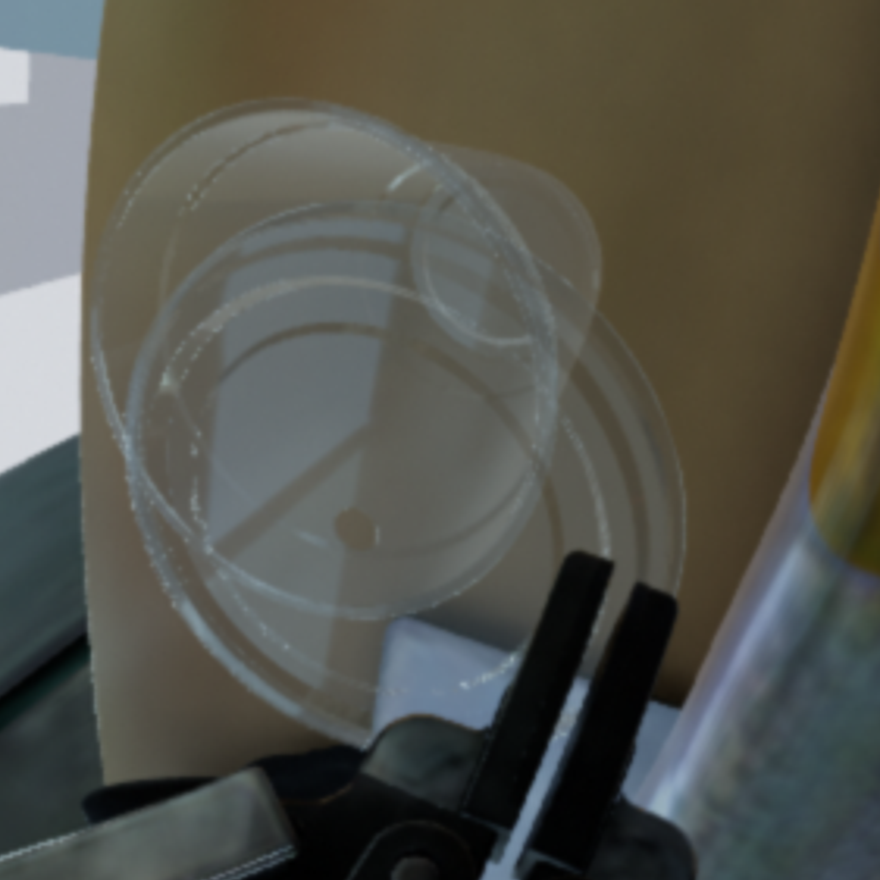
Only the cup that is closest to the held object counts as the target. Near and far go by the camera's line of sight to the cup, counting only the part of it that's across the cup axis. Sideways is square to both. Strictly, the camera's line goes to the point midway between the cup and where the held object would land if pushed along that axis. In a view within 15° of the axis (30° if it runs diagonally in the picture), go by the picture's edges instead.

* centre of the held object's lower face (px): (377, 508)
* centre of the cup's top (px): (285, 379)
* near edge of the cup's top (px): (492, 213)
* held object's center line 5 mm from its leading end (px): (363, 521)
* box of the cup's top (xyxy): [88, 98, 556, 619]
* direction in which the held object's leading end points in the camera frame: [0.36, -0.33, 0.87]
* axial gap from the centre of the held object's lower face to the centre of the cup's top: 5 mm
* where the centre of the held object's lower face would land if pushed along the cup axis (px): (391, 494)
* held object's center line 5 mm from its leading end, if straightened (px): (362, 522)
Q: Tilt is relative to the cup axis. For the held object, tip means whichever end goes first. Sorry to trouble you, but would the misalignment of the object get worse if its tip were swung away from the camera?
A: Yes
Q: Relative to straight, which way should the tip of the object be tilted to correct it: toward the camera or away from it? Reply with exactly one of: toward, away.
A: toward
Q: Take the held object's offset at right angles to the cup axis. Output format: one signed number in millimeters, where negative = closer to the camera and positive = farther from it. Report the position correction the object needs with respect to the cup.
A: 4
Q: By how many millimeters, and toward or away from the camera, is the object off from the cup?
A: 4 mm toward the camera.
